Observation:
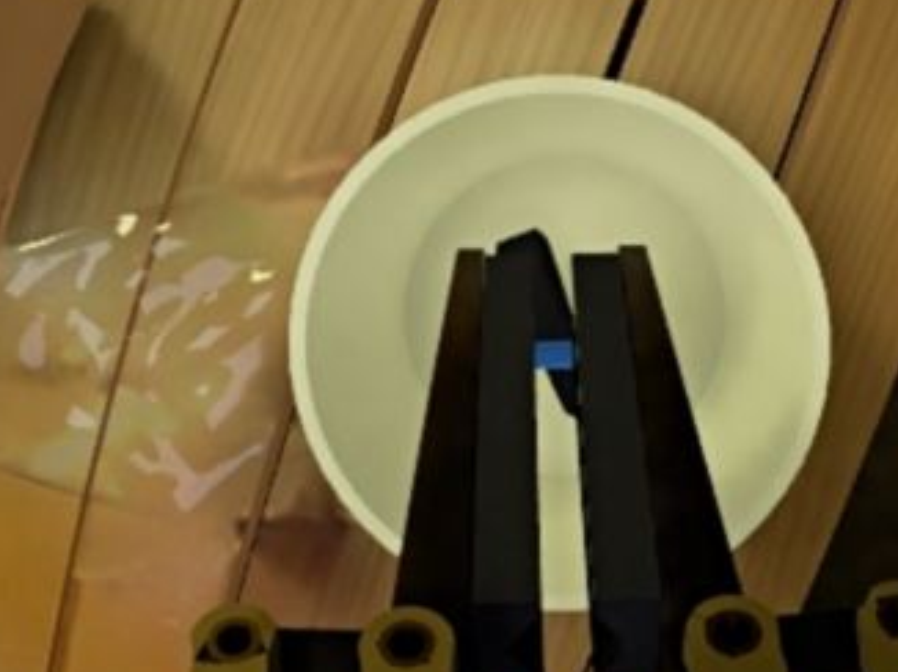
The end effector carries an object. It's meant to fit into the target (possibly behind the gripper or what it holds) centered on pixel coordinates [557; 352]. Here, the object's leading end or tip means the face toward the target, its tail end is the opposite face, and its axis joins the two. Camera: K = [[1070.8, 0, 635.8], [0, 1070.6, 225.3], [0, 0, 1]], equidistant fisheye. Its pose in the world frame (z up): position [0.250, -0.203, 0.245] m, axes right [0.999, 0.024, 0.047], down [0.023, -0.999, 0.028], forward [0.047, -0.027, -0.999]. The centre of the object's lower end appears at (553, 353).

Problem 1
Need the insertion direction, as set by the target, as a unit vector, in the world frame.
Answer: [0.00, 0.00, -1.00]

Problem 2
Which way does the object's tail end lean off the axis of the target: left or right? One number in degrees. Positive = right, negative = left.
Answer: 2

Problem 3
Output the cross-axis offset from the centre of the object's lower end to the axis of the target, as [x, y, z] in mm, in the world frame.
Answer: [0.7, -0.4, 0.0]

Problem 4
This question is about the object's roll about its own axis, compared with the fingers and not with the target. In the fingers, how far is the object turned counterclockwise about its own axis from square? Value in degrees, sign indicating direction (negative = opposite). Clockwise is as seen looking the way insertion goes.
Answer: 1

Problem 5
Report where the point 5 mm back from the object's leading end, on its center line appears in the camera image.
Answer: (553, 357)

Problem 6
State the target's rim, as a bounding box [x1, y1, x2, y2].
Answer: [305, 92, 813, 595]

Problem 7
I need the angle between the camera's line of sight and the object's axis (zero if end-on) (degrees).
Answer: 8°

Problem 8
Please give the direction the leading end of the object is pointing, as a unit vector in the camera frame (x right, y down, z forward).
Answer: [-0.09, -0.03, 1.00]

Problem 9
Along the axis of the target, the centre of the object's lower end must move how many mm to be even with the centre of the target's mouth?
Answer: Hard to tell when looking along the axis: probably 0 to 18 mm. A side view would help.

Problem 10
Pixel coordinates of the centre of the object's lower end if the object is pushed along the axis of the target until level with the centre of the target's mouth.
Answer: (554, 350)

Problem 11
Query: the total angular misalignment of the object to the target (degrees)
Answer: 2°

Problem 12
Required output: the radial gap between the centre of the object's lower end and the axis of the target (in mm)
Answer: 0.7 mm
